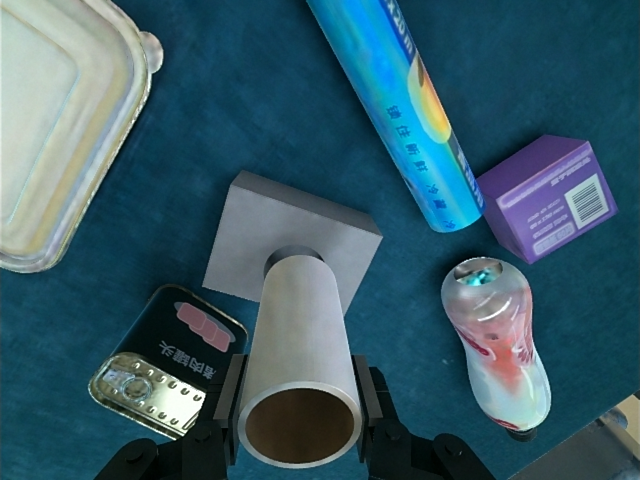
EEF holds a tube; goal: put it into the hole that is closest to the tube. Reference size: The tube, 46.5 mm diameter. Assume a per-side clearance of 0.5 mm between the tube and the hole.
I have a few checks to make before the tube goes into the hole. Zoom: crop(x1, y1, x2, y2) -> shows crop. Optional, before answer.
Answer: crop(170, 140, 460, 430)
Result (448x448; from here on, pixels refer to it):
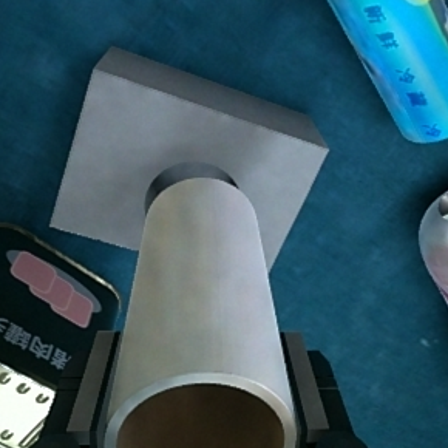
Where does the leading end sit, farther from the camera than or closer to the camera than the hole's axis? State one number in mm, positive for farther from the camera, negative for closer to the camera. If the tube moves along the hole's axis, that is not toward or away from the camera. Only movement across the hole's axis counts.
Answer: -9
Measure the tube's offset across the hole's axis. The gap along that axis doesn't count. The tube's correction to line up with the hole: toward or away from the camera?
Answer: Away
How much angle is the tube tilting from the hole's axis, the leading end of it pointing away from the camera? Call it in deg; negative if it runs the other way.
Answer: 0.1
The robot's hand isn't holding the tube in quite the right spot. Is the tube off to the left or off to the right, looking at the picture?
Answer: It's off to the right.
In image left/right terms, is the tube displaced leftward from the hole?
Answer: No
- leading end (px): [201, 228]
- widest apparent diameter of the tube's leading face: 112 px
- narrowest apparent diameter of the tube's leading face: 97 px
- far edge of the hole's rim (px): [192, 247]
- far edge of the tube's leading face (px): [200, 274]
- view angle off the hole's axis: 29.5°
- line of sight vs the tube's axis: 31.8°
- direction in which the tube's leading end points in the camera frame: [-0.05, -0.40, 0.92]
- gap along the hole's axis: 35 mm
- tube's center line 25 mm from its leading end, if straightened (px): [201, 264]
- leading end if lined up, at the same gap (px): [192, 247]
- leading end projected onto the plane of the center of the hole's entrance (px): [201, 189]
